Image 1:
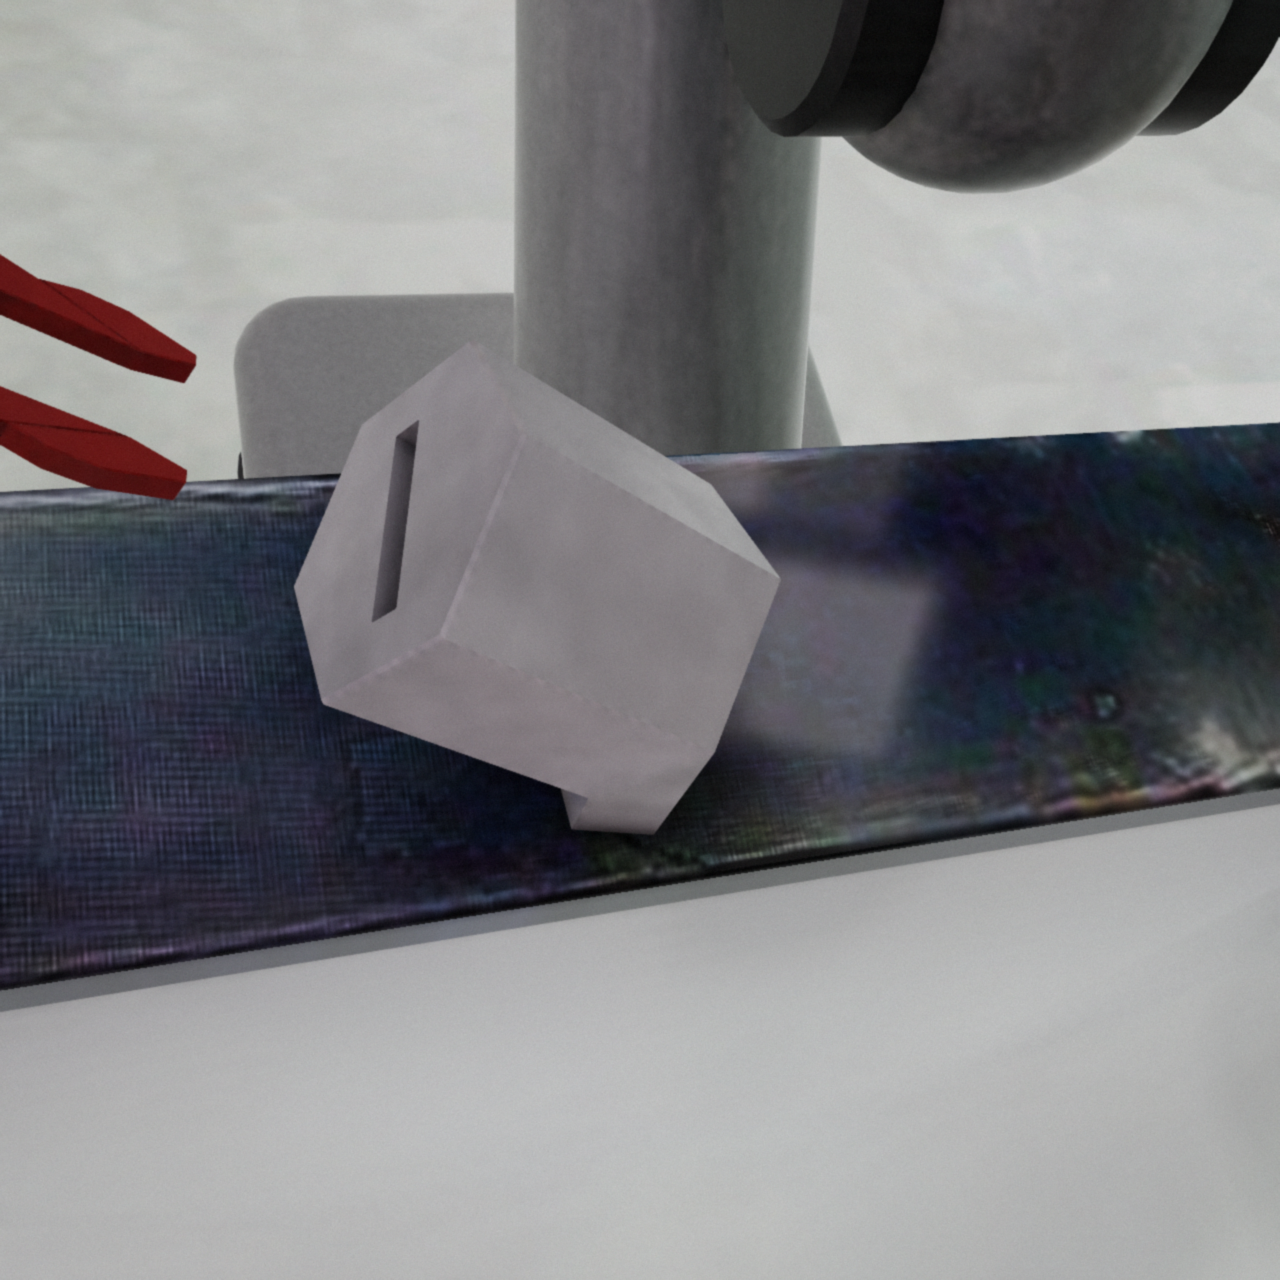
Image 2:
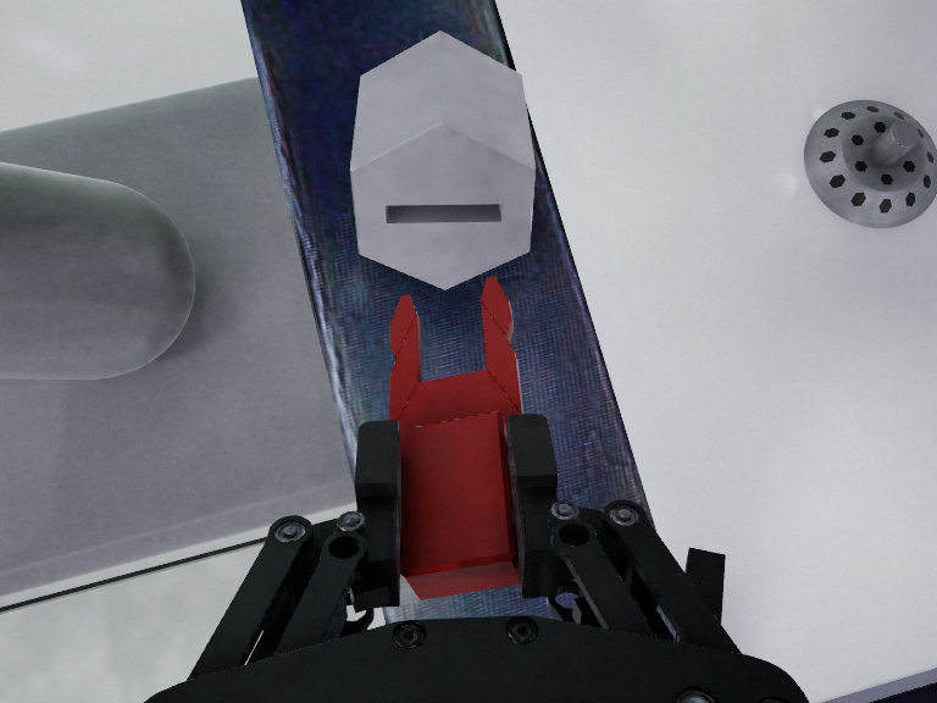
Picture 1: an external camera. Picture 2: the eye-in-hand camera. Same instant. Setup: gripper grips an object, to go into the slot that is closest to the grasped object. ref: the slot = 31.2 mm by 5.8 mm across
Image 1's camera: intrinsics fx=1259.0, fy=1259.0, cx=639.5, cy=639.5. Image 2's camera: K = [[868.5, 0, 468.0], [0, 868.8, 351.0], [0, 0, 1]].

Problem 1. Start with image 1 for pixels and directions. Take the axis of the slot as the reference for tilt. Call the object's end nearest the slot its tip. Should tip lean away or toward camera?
away

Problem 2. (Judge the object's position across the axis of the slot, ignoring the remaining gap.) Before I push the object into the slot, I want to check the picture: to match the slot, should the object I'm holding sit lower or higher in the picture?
higher

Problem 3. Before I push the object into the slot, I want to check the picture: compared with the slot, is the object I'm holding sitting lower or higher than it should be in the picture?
lower

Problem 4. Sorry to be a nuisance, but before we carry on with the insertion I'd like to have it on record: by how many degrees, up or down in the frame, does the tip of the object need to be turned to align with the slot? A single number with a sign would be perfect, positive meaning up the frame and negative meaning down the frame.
-3°

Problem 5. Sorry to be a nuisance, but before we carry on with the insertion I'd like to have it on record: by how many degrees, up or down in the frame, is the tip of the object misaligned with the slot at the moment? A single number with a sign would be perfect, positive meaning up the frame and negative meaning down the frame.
+3°
